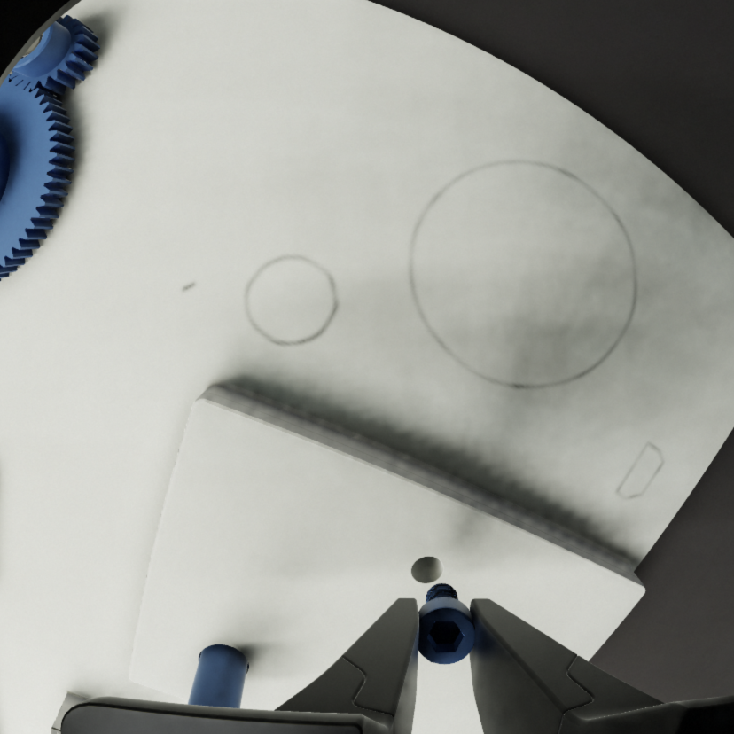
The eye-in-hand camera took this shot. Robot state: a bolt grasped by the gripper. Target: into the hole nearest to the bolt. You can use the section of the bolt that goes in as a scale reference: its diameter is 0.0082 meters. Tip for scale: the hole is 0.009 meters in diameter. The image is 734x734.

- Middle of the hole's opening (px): x=427, y=570
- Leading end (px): x=441, y=597
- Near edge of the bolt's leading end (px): x=437, y=582
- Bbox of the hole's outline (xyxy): [411, 556, 443, 583]
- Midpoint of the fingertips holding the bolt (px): x=436, y=621
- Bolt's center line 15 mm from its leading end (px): x=443, y=616
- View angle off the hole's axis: 35°
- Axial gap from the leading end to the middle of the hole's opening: 14.7 mm
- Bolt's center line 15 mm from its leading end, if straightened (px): x=452, y=636
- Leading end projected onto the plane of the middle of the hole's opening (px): x=432, y=566
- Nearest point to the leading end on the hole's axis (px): x=435, y=601
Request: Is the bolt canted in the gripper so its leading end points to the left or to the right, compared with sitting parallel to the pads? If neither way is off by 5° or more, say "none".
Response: none
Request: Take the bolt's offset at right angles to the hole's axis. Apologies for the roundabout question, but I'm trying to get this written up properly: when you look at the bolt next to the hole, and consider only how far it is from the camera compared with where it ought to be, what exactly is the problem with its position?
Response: It's too close to the camera
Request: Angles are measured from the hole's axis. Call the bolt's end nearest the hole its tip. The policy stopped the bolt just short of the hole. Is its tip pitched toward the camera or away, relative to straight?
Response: Its tip is pitched away from the camera.
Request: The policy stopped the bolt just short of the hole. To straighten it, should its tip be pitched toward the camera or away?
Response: Its tip should be pitched toward the camera.
